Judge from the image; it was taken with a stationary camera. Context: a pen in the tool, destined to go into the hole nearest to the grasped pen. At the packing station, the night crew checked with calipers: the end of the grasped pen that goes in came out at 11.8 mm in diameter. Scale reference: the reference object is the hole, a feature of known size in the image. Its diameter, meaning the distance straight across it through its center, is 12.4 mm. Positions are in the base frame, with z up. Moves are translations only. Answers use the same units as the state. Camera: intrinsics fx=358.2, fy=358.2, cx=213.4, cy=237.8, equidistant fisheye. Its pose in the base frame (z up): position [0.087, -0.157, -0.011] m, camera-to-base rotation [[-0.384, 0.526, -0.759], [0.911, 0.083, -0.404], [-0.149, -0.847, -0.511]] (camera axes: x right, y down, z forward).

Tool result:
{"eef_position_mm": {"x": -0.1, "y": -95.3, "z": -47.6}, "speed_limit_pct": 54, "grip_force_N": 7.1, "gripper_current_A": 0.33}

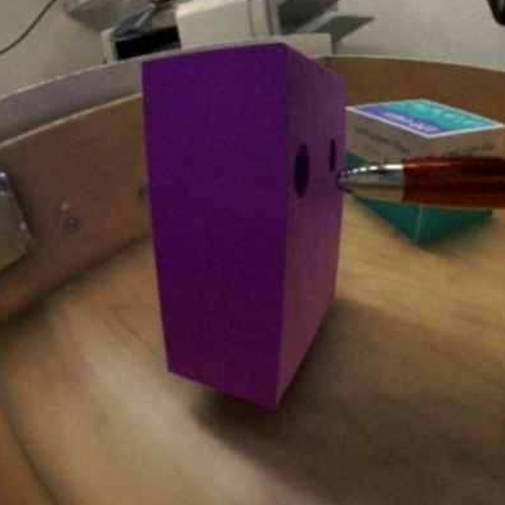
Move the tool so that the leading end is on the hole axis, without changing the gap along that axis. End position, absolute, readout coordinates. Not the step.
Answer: {"x": 3.3, "y": -95.6, "z": -44.5}
